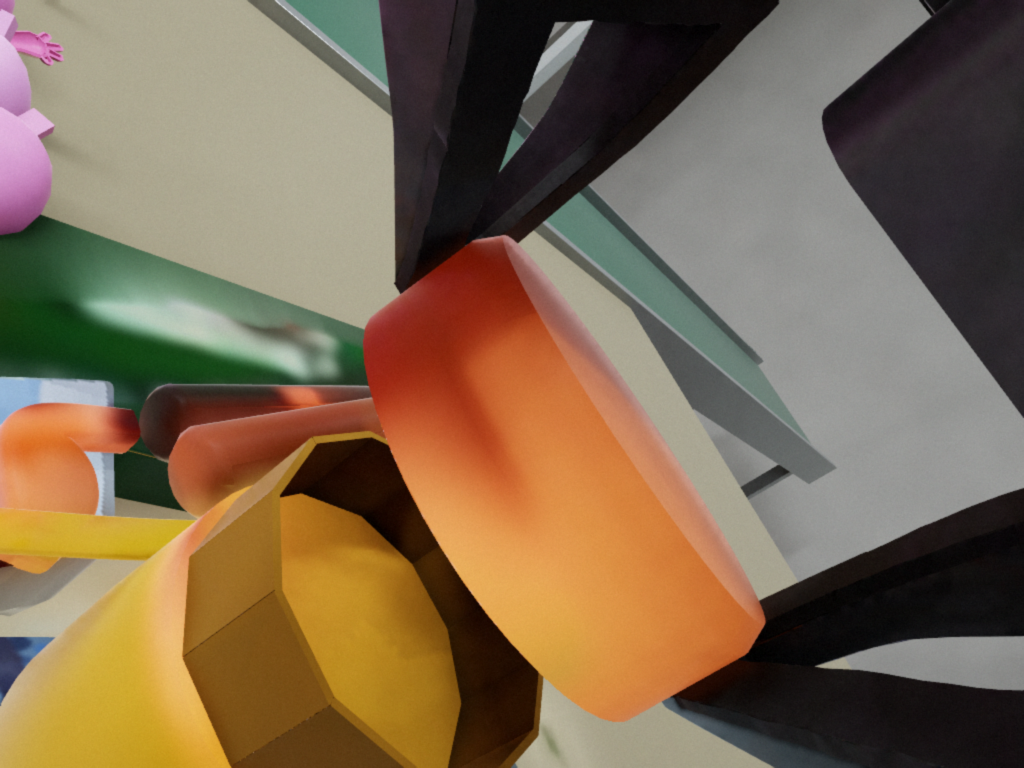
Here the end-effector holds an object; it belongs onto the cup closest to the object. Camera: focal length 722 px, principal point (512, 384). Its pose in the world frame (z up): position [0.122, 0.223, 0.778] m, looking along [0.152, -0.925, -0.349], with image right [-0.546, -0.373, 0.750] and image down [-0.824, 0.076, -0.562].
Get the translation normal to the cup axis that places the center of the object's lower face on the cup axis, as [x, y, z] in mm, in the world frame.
[-4.3, -3.1, 0.0]

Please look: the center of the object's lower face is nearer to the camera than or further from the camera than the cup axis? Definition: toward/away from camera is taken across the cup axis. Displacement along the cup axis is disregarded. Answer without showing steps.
nearer

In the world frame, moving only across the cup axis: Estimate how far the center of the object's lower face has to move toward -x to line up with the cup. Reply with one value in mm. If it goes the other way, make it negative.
4.3

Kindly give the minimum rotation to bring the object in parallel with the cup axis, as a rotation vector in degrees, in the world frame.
[-10, 1, 0]

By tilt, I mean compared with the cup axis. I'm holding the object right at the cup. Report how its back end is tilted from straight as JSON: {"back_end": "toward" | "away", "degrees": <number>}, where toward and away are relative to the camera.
{"back_end": "away", "degrees": 10}

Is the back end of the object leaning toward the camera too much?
No

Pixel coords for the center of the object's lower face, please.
(508, 499)

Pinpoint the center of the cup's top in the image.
(426, 586)

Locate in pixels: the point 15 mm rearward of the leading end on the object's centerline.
(588, 448)

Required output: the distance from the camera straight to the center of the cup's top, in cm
12.9 cm

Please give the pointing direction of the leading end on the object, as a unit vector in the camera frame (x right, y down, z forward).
[-0.81, 0.55, 0.19]

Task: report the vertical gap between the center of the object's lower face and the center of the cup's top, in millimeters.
23.4

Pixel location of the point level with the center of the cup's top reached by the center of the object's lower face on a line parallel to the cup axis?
(403, 570)

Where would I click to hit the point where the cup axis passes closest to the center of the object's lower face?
(530, 518)
